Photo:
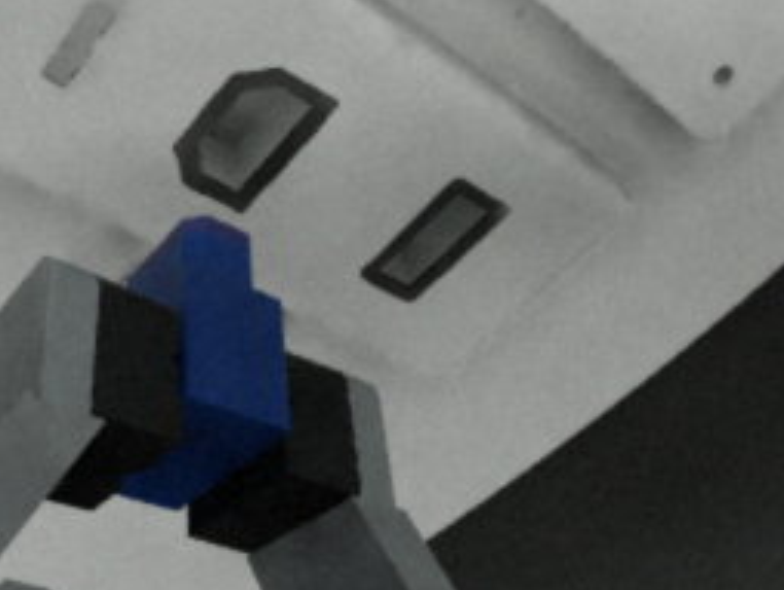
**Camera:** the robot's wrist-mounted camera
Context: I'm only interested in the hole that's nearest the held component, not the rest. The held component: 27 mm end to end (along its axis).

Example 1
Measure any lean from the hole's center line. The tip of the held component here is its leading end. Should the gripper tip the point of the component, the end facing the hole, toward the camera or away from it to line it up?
Away from it

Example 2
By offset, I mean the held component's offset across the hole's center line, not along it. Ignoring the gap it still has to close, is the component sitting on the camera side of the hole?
Yes

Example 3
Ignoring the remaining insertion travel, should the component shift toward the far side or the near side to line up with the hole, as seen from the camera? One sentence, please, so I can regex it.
It should shift toward the far side.

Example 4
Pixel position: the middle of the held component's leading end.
(182, 262)

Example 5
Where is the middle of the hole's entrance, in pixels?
(247, 136)

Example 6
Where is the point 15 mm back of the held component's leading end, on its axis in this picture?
(181, 366)

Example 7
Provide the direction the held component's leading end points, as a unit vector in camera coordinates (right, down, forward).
[-0.04, -0.71, 0.70]

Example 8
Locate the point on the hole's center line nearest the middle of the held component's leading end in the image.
(260, 264)

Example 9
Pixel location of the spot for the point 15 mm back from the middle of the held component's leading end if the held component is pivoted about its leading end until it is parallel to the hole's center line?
(183, 355)

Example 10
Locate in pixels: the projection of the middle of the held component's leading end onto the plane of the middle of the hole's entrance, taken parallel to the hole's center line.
(181, 134)
